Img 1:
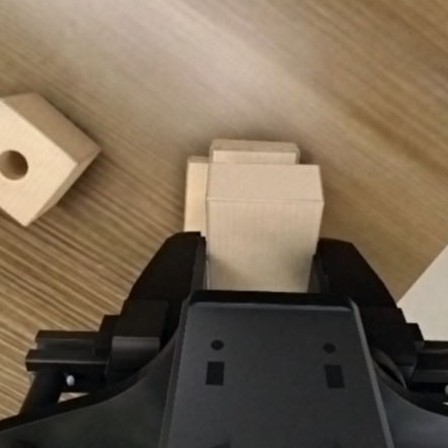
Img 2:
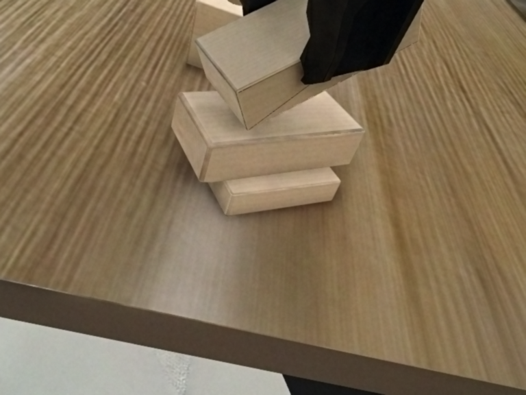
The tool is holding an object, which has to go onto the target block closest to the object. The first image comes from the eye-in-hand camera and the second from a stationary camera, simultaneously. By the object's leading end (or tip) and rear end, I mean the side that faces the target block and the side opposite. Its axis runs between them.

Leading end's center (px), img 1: (259, 241)
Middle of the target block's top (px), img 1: (250, 237)
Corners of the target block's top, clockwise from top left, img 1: (209, 145), (300, 149), (287, 319), (205, 315)
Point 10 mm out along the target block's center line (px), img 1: (250, 247)
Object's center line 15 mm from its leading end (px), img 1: (259, 280)
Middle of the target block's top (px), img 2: (274, 111)
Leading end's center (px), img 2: (310, 60)
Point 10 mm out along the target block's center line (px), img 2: (283, 85)
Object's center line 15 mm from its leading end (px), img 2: (306, 19)
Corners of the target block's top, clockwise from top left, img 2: (174, 90), (323, 84), (367, 130), (210, 146)
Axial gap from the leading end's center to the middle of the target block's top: 20 mm
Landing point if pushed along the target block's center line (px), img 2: (291, 113)
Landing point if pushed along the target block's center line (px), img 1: (257, 222)
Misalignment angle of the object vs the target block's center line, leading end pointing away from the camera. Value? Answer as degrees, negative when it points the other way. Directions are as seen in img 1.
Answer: -28
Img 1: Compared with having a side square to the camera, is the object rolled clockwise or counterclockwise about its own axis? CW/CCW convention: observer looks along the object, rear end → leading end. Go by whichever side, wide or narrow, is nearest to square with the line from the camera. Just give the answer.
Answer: Clockwise
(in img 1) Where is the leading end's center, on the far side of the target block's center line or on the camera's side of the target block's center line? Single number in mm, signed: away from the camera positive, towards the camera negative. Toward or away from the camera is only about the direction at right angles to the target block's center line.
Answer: -5
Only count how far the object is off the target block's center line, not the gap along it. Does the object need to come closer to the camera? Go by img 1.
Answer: No.
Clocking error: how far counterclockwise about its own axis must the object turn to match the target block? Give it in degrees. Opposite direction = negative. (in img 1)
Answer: -1
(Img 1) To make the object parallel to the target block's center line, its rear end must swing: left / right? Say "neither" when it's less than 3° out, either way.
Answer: neither
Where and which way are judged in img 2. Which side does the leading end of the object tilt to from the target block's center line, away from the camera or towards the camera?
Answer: Away
